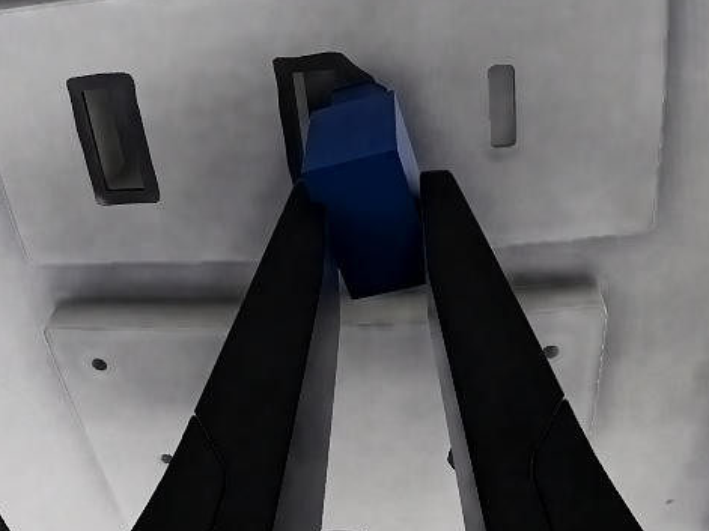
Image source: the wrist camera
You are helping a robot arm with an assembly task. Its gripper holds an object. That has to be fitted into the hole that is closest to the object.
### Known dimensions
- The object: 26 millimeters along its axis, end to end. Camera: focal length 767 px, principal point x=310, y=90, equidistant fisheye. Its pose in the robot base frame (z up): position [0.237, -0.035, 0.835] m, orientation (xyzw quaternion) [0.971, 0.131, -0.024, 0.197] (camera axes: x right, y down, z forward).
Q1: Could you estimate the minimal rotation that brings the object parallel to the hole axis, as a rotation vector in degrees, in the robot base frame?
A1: [-3, -2, 0]

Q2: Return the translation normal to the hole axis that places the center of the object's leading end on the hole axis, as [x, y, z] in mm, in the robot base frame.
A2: [-6.6, -2.3, 0.0]

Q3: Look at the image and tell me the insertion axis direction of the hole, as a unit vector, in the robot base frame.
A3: [0.00, 0.00, -1.00]

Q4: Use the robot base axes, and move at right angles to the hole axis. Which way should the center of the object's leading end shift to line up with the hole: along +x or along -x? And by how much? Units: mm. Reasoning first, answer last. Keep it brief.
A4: Move right ≈ -6.9 mm, along [0.99, 0.16, 0.00]
Move farther from the camera ≈ 1.2 mm, along [0.16, -0.99, 0.00]
x: -6.9 × 0.99 + 1.2 × 0.16 = -6.6 mm
Answer: 6.6 mm -x

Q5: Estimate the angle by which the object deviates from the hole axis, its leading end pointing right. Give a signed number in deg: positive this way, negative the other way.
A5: -2

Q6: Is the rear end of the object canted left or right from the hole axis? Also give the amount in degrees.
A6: 2° right

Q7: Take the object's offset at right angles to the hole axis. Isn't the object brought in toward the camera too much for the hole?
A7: Yes

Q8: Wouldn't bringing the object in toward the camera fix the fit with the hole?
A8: No

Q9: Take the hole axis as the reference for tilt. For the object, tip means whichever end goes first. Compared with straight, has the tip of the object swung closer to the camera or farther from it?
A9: closer

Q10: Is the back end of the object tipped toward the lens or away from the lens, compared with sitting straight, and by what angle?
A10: Away from the lens, 3°

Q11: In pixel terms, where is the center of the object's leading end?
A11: x=373, y=129

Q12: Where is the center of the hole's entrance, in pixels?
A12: x=329, y=124

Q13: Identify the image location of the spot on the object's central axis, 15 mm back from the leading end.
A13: x=373, y=181

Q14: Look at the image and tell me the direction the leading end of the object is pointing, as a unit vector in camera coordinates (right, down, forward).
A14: [0.07, -0.43, 0.90]

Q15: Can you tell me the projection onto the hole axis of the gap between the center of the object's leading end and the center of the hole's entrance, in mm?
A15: 2.5

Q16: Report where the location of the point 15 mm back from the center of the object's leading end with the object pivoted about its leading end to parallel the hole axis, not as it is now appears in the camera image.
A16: x=371, y=175

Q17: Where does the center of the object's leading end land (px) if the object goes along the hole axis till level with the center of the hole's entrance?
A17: x=374, y=122
